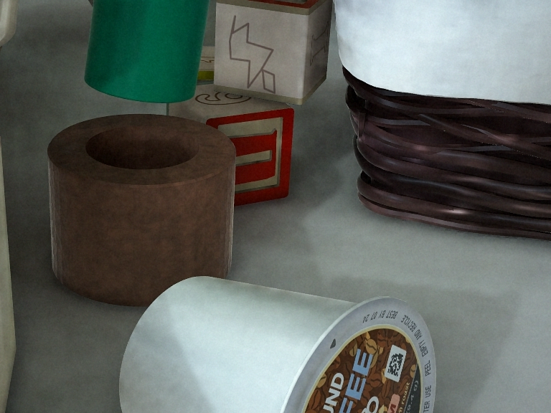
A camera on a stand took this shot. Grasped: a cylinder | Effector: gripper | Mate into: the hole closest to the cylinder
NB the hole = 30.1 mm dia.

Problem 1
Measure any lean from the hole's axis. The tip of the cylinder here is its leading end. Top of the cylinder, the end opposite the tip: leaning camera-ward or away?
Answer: Away
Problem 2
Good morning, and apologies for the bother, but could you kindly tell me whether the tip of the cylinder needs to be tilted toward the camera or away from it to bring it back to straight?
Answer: Away
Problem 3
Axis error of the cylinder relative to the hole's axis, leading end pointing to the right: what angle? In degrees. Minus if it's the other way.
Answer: -7
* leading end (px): [139, 87]
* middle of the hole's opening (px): [142, 146]
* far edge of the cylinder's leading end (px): [139, 73]
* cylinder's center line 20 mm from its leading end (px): [150, 9]
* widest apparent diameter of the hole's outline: 114 px
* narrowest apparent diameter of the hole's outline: 44 px
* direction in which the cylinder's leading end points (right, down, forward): [-0.17, 0.92, 0.34]
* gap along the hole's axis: 17 mm
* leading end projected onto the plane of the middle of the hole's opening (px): [139, 146]
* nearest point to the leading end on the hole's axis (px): [142, 87]
